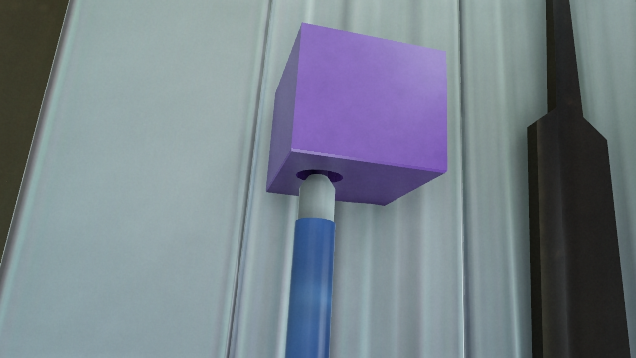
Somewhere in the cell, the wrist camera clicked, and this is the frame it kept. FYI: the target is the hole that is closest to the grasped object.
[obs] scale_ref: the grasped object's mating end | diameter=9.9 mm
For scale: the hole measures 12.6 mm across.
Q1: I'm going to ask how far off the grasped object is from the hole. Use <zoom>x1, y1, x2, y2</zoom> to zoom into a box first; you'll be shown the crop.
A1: <zoom>260, 120, 470, 330</zoom>
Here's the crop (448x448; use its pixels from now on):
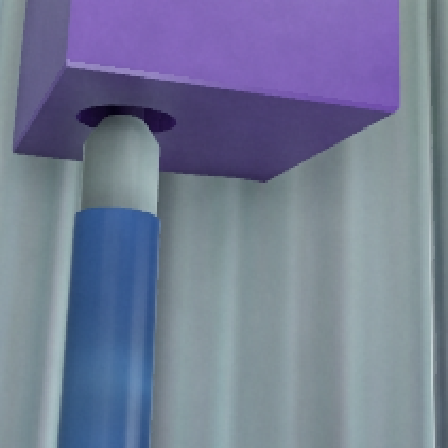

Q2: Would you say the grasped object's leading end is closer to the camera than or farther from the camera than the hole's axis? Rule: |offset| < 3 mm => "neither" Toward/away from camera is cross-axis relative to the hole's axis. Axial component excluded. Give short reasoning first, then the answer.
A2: Leading end at [123, 122], hole at [126, 120]
Gap along the axis ≈ 2.1 mm
Pushed straight in, it lands at [124, 105]
Its miss has a component of 14.9 px closer to the camera
Scale that way ≈ 2.32 px/mm
Offset = 14.9 / 2.32 = 6.4 mm
Answer: closer

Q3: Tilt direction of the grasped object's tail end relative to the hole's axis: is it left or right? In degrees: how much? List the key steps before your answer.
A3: Leading end at [123, 122]
30 mm back along its center line: [108, 377]
If it were straight, that would be at [105, 379]
The difference has a component of 2.0 px right
At about 9.02 px/mm, that's 2.0 / 9.02 = 0.2 mm
Its tail end leans asin(0.2 / 30) = 0° that way
Answer: 0°

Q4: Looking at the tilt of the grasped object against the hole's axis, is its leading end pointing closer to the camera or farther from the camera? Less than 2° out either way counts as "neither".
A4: farther
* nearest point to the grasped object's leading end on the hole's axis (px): [125, 136]
